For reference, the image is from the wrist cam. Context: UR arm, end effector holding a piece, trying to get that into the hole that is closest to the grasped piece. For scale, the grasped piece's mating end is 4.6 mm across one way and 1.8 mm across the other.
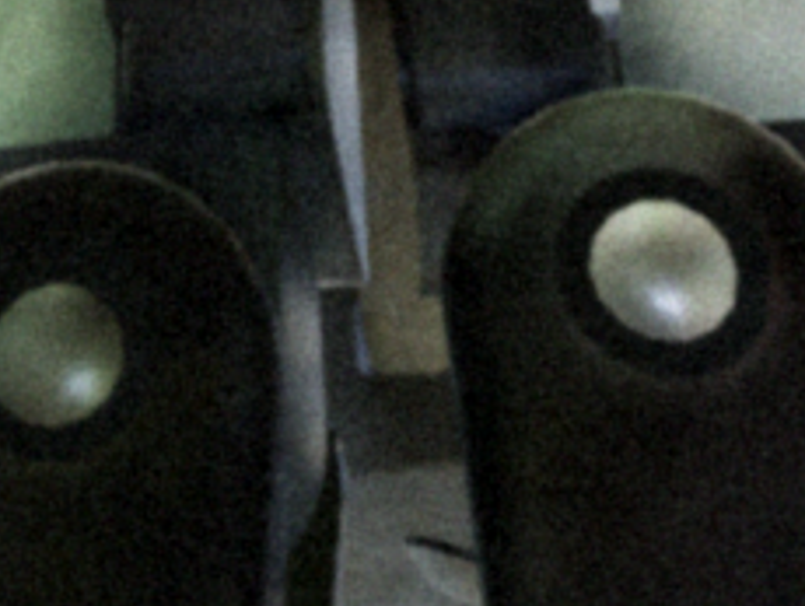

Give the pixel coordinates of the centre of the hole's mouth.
[420, 328]
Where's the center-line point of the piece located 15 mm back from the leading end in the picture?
[395, 217]
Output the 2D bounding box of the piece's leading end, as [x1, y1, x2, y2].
[370, 354, 450, 374]
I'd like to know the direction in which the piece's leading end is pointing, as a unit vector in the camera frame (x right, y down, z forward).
[0.09, 0.59, 0.80]
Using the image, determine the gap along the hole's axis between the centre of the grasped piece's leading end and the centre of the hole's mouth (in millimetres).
3.0
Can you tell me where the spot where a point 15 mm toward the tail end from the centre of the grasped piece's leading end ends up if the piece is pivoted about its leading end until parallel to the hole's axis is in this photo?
[388, 252]
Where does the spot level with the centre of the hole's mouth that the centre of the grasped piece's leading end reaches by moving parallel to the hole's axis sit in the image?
[414, 383]
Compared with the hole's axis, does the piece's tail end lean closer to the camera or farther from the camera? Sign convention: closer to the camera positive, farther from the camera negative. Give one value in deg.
-7.5
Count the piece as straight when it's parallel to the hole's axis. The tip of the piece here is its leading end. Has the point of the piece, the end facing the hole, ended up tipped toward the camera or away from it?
Toward the camera
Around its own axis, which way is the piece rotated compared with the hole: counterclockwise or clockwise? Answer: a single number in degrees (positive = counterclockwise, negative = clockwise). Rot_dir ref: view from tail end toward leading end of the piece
-4.7
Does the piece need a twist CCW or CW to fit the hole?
It needs a 4.7° twist CCW.
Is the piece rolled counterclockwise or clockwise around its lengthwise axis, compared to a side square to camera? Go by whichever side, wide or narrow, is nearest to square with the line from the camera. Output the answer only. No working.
clockwise
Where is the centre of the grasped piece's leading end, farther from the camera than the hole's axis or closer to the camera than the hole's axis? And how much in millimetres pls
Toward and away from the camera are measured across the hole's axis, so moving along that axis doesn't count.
3.4 mm closer
